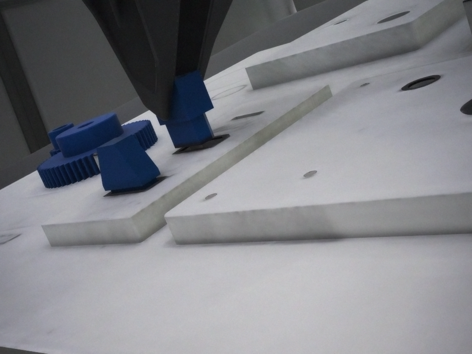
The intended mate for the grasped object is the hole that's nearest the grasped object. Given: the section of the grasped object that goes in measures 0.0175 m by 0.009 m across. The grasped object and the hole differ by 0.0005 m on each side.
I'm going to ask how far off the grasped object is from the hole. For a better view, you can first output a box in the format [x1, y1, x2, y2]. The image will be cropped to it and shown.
[160, 60, 270, 170]
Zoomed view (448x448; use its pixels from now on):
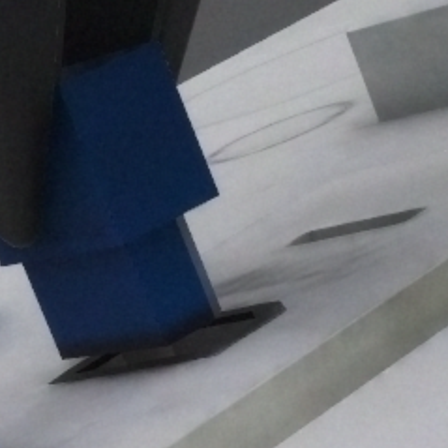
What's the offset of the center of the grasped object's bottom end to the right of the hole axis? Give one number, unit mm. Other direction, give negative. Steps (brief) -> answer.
Bottom at (149, 333), hole at (174, 340)
Gap along the axis ≈ 1.8 mm
Pushed straight in, it lands at (157, 351)
Its miss has a component of 20.0 px to the left
Scale that way ≈ 10.86 px/mm
Offset = 20.0 / 10.86 = 1.8 mm
Final answer: -1.8
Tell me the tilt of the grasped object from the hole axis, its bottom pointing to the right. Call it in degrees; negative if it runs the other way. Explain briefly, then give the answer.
Bottom at (149, 333)
20 mm back along its center line: (66, 130)
If it were straight, that would be at (66, 130)
The difference has a component of 0.1 px to the right
At about 11.13 px/mm, that's 0.1 / 11.13 = 0.0 mm
Its upper end leans asin(0.0 / 20) = 0° that way
Final answer: 0
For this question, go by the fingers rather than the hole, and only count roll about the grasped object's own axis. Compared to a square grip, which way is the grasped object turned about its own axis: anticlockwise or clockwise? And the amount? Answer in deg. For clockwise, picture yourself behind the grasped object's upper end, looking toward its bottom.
3 degrees clockwise
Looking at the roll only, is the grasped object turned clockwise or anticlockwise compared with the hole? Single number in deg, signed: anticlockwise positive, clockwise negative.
-10
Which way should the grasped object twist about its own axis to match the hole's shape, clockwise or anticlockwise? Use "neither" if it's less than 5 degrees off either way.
Anticlockwise
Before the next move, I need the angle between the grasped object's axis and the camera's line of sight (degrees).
80
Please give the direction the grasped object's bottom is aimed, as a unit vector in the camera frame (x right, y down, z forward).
[0.36, 0.90, 0.23]
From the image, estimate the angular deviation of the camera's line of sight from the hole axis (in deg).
79
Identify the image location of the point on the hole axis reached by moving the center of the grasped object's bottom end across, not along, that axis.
(167, 322)
